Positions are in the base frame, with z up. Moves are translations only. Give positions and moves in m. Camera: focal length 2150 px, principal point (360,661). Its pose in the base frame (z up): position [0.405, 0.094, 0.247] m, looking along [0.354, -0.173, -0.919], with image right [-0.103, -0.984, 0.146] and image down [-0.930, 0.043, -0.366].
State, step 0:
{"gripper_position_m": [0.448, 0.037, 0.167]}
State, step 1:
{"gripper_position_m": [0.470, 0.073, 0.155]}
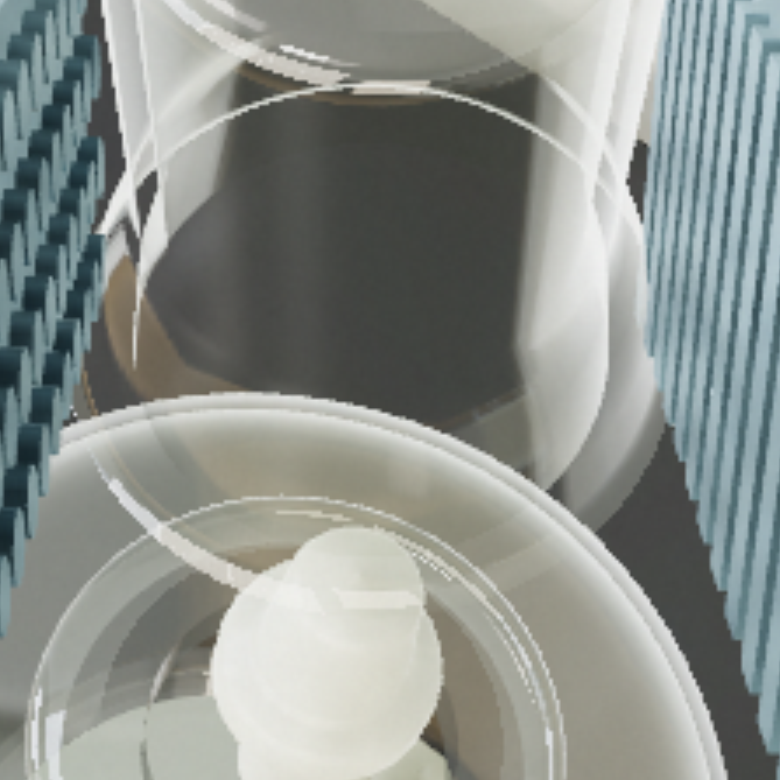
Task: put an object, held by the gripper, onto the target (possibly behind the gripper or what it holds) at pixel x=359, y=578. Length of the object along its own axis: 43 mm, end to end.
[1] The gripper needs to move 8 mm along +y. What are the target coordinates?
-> [0.470, 0.081, 0.155]

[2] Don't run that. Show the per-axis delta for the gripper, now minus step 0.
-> [0.022, 0.036, -0.012]

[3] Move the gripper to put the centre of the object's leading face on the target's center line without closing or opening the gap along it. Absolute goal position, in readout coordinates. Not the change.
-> [0.470, 0.069, 0.155]
